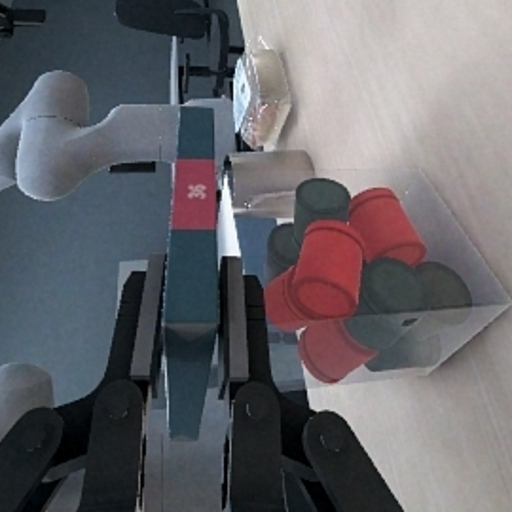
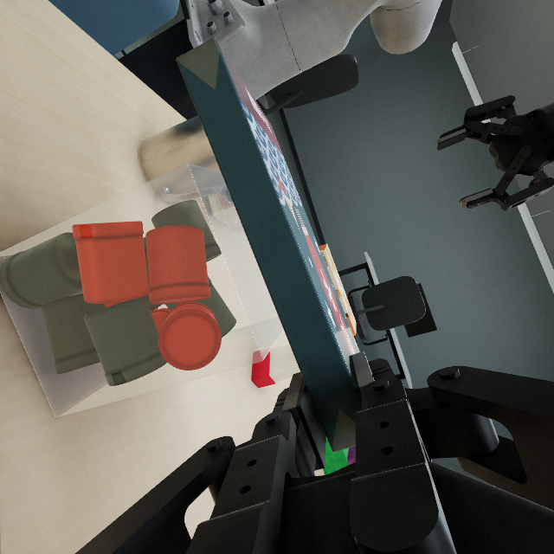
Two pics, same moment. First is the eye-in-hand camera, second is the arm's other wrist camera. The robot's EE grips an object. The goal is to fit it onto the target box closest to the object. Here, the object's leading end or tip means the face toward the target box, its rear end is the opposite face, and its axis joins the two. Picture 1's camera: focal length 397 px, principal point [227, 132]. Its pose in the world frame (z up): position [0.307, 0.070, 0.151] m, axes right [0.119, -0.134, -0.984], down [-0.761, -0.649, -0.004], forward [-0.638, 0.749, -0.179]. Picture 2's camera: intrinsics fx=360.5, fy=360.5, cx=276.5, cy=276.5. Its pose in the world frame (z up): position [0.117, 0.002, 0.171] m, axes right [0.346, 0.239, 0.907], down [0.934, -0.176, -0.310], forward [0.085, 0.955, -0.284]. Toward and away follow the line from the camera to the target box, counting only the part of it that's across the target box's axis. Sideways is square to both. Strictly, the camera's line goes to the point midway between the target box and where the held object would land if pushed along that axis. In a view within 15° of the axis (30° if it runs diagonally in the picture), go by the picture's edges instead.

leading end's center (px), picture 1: [205, 285]
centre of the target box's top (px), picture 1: [226, 282]
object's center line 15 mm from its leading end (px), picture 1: [175, 285]
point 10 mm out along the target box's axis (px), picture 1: [207, 284]
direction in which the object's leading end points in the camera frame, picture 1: [0.99, 0.04, 0.09]
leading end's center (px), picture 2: [278, 254]
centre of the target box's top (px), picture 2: [256, 252]
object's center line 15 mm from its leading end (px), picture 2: [308, 243]
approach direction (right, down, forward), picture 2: [-0.91, 0.31, 0.28]
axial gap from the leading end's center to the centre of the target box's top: 11 mm
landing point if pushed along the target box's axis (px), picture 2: [257, 262]
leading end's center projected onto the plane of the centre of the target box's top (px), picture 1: [228, 283]
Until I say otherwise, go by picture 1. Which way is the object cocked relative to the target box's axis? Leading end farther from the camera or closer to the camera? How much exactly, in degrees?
closer, 4°
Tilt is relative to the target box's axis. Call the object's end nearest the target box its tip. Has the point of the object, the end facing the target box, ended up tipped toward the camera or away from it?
Toward the camera
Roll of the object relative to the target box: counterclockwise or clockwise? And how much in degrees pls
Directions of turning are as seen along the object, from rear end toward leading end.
clockwise, 2°
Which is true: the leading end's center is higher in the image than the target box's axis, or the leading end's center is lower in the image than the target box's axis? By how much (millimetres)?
lower, 1 mm
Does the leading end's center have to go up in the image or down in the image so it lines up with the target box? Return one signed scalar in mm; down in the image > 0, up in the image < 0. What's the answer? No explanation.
-1
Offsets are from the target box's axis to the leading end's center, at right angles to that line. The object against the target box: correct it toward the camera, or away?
away
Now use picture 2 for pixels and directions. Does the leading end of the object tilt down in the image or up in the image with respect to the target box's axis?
down
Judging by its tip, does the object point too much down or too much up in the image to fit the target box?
down
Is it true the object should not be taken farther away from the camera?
No
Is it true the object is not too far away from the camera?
Yes
